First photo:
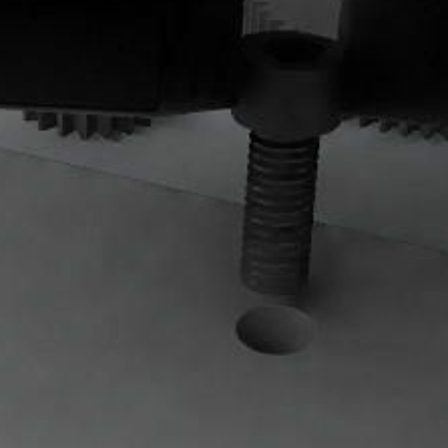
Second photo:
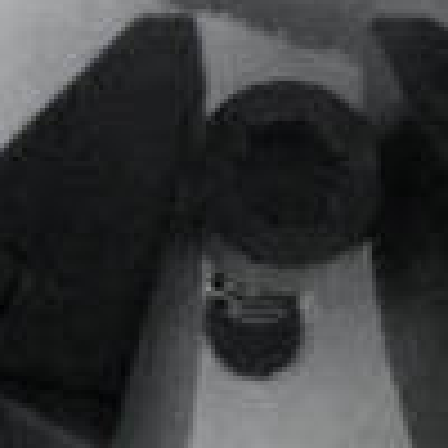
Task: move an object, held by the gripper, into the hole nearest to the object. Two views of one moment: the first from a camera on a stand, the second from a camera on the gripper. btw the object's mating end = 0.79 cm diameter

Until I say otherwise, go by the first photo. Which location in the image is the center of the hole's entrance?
[276, 328]
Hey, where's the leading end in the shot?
[273, 279]
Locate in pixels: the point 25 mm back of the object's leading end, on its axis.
[289, 76]
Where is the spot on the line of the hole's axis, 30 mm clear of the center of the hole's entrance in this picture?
[290, 104]
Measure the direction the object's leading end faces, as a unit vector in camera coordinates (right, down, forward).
[-0.06, 0.89, 0.46]
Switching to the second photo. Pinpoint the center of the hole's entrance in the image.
[260, 319]
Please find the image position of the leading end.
[256, 272]
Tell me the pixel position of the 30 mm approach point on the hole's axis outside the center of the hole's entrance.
[287, 299]
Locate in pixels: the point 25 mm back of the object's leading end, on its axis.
[284, 185]
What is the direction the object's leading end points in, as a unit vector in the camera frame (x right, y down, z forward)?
[0.00, 0.43, 0.90]
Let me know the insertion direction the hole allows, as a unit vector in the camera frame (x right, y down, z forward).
[0.02, 0.28, 0.96]
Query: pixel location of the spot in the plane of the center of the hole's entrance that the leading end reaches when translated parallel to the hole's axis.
[253, 276]
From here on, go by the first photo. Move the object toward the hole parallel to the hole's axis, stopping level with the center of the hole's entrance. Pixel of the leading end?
[271, 310]
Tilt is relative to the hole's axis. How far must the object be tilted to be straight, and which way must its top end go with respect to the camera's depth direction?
9 degrees, top end toward the camera
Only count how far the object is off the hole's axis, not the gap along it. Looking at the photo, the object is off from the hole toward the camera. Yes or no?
No
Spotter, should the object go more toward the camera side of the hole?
Yes
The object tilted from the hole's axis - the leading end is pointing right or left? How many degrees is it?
Left, 1°
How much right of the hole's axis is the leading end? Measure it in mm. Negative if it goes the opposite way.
-0.6
